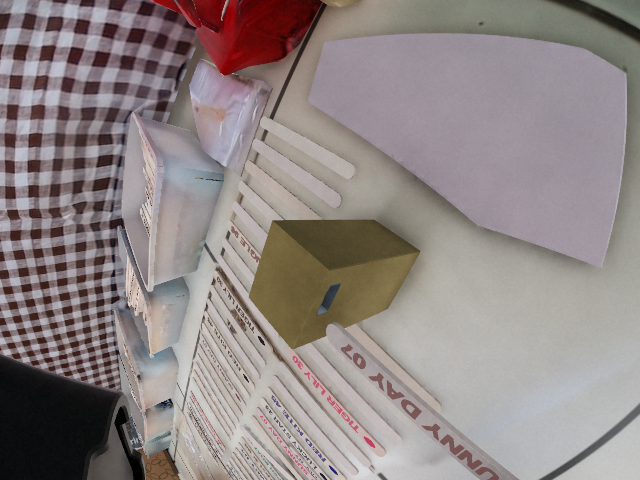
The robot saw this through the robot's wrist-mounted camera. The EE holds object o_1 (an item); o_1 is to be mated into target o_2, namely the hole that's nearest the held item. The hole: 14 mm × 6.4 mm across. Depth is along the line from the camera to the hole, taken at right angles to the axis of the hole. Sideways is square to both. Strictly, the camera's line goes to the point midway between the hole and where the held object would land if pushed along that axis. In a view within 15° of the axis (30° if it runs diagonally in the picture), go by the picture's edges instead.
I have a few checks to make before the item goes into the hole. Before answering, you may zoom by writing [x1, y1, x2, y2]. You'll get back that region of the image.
[240, 250, 410, 420]
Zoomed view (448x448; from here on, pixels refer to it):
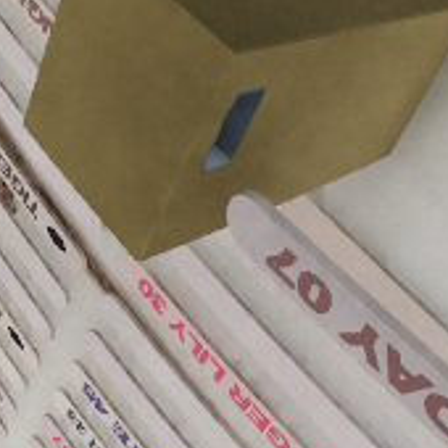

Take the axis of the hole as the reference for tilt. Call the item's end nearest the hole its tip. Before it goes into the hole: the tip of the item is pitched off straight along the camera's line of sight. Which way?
Away from the lens

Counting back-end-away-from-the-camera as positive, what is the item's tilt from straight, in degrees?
-4 degrees

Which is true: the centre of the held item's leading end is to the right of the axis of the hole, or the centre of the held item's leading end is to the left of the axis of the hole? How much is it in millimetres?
Left, 7.4 mm

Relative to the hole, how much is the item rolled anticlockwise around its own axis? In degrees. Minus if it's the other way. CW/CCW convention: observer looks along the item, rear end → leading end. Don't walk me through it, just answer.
12

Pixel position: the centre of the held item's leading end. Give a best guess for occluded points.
(232, 203)

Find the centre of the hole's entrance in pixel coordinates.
(232, 130)

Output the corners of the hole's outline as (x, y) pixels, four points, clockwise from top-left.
(236, 96), (266, 88), (230, 162), (200, 172)

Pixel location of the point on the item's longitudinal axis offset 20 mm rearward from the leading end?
(331, 299)

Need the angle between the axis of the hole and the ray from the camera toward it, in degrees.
64°

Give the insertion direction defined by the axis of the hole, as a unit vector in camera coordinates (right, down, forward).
[-0.64, -0.52, 0.56]

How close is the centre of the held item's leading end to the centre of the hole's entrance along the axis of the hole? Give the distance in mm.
7.2 mm

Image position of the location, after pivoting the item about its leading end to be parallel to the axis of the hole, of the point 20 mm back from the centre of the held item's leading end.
(333, 301)

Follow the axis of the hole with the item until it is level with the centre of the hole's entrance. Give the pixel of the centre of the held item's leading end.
(199, 170)
